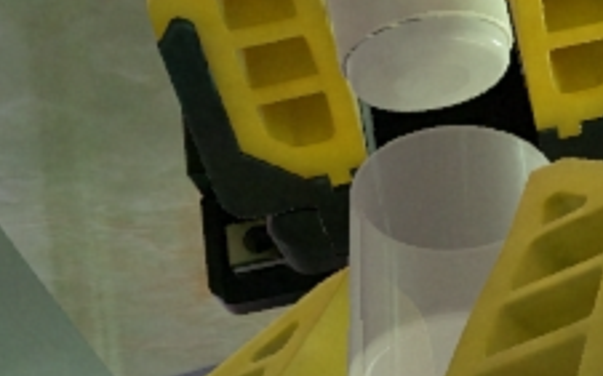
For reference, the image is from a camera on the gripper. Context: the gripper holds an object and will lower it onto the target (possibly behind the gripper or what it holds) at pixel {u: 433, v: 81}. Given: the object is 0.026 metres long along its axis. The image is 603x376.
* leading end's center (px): (454, 193)
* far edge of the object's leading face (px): (463, 252)
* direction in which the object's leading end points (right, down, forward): [-0.08, -0.79, 0.61]
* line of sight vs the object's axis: 51°
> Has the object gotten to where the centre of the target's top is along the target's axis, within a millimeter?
no
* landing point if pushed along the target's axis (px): (431, 83)
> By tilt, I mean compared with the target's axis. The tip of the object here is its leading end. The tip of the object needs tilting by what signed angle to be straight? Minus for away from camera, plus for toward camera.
+18°
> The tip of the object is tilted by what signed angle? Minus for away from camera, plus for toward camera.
-18°
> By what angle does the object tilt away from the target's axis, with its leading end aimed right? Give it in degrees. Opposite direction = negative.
6
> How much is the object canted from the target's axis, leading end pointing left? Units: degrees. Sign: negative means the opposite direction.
-6
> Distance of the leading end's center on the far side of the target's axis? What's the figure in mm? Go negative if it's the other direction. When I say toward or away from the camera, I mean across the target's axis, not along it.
0.2
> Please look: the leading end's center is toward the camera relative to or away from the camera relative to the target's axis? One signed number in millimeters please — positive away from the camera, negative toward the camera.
0.2
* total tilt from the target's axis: 20°
